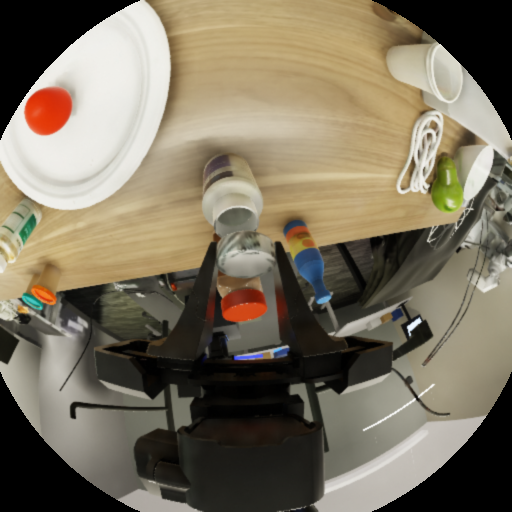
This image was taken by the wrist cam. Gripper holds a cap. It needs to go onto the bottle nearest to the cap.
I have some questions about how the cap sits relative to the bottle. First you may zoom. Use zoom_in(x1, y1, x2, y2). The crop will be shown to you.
zoom_in(200, 190, 300, 290)
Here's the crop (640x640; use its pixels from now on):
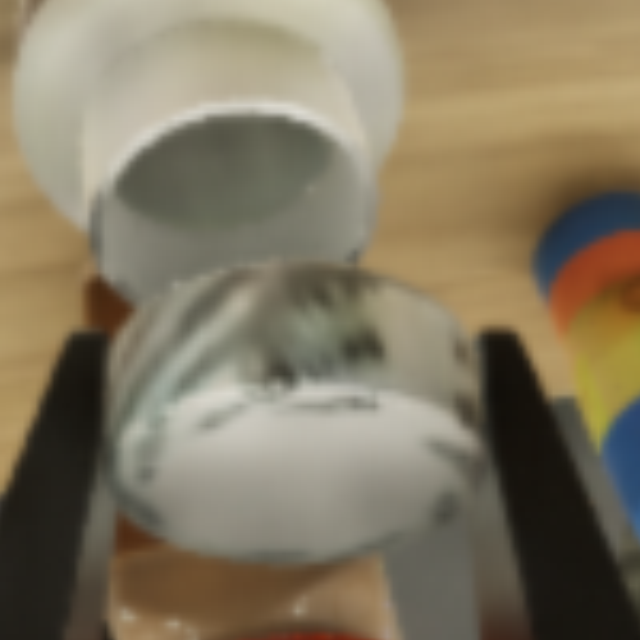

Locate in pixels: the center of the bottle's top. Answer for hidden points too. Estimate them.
(235, 223)

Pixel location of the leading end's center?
(290, 357)

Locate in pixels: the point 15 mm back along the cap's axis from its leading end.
(293, 481)

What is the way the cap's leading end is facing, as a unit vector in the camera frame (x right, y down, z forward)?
[-0.05, -0.87, 0.50]

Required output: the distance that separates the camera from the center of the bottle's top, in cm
12.9 cm

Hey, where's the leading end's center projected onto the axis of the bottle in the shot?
(245, 269)

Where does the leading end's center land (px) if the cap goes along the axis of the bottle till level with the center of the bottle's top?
(280, 312)

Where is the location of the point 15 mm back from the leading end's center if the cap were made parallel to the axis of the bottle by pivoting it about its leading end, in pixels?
(314, 465)

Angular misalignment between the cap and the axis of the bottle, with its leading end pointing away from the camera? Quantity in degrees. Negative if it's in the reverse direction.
-9.3

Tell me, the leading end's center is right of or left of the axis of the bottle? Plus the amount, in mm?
right, 3 mm

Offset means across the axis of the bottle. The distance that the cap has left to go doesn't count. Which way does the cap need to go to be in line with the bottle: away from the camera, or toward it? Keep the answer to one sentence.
It needs to go toward the camera.

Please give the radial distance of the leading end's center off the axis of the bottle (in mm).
14 mm
